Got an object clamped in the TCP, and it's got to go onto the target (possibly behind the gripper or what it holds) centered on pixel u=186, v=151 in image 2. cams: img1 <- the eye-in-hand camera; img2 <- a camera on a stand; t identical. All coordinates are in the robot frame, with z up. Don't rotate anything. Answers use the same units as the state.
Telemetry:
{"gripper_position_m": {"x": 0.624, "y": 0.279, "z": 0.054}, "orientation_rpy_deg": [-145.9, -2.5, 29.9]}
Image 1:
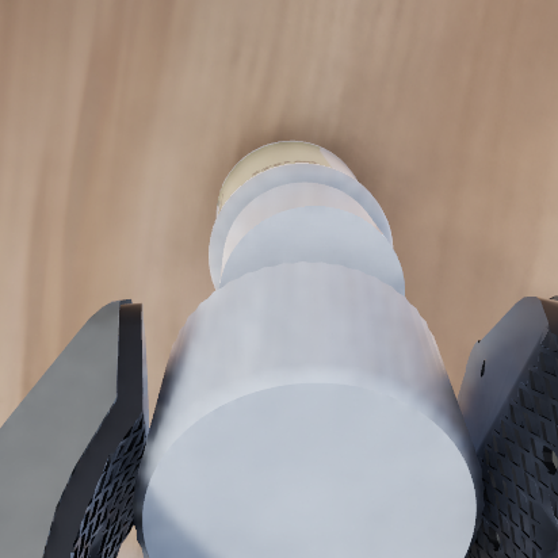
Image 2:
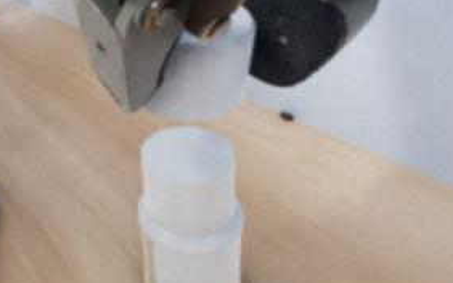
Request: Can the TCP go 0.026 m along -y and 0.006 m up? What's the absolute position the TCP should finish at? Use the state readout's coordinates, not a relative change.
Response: {"x": 0.624, "y": 0.253, "z": 0.060}
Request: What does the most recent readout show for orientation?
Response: [-145.9, -2.5, 29.9]
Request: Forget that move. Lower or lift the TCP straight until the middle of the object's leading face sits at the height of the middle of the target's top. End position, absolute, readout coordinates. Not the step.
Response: {"x": 0.624, "y": 0.279, "z": 0.025}
